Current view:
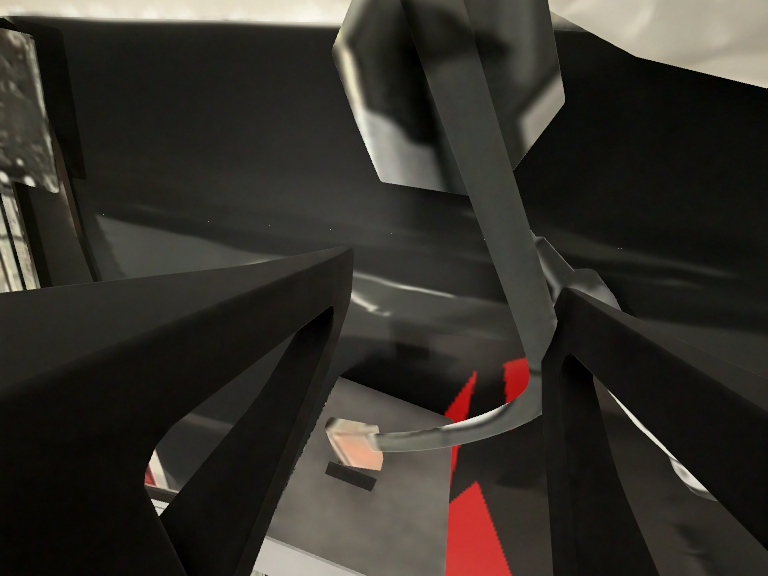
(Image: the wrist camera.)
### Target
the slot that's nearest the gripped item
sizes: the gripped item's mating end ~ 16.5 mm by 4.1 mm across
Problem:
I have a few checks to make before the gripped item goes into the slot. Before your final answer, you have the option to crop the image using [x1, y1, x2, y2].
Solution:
[260, 330, 460, 530]
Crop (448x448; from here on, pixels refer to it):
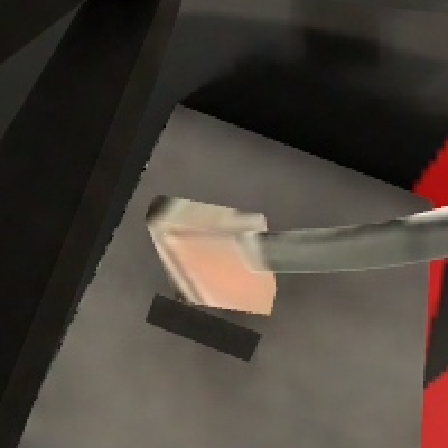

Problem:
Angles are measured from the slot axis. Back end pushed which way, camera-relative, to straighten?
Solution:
Away from the camera.

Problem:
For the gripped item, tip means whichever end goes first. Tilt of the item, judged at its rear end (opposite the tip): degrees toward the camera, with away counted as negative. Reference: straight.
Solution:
9°
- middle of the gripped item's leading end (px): [218, 297]
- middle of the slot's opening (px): [204, 328]
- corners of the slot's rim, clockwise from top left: [155, 292], [262, 334], [254, 364], [144, 321]
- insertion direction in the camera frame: [-0.29, 0.84, 0.47]
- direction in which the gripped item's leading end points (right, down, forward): [-0.06, 0.82, 0.57]
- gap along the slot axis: 8.2 mm
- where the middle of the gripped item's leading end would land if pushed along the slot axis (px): [204, 331]
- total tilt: 15°
